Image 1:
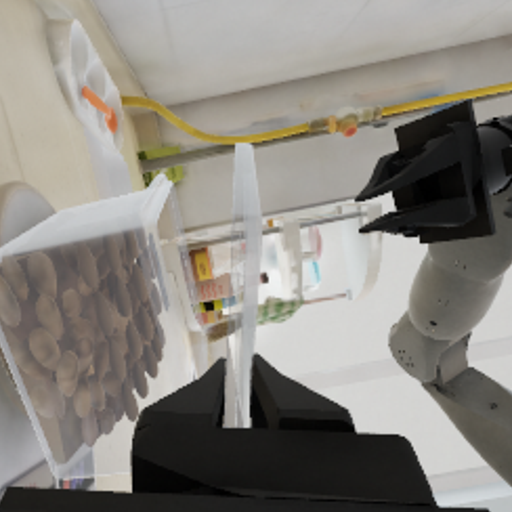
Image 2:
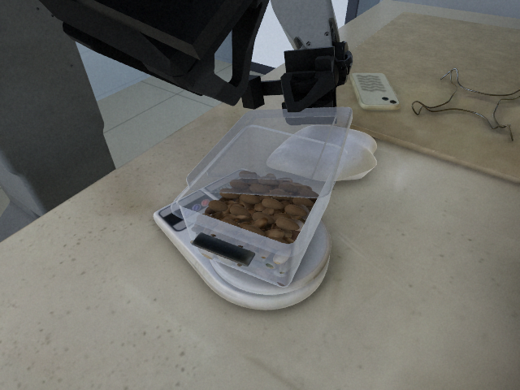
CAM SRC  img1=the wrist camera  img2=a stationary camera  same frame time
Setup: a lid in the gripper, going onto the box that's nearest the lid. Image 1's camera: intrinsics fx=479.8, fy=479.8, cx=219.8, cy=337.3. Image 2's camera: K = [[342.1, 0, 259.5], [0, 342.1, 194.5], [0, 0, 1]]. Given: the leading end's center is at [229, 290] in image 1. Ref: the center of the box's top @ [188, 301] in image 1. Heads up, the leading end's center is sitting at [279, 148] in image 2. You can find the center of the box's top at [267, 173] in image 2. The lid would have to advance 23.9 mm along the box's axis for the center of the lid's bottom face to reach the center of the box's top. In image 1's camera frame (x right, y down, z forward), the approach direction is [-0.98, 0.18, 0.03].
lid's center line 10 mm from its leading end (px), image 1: [248, 291]
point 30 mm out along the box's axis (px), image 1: [240, 292]
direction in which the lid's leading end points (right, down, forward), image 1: [-1.00, -0.04, 0.02]
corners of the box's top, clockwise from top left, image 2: [249, 123], [345, 147], [293, 249], [171, 204]
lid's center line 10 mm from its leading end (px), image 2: [277, 139]
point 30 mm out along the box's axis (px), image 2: [267, 149]
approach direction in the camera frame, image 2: [0.00, 0.74, 0.68]
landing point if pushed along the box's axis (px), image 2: [278, 167]
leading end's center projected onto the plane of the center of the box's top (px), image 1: [185, 298]
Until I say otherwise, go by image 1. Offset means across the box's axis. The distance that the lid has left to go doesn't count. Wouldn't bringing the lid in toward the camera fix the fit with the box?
No
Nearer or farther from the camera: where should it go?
farther
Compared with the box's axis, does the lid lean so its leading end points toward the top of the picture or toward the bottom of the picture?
up
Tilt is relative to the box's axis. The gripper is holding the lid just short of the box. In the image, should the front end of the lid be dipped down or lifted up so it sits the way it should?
down
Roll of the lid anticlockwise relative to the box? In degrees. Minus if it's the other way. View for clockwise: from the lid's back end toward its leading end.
7
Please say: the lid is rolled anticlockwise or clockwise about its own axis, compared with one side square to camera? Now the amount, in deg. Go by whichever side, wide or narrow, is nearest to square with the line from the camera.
26 deg anticlockwise
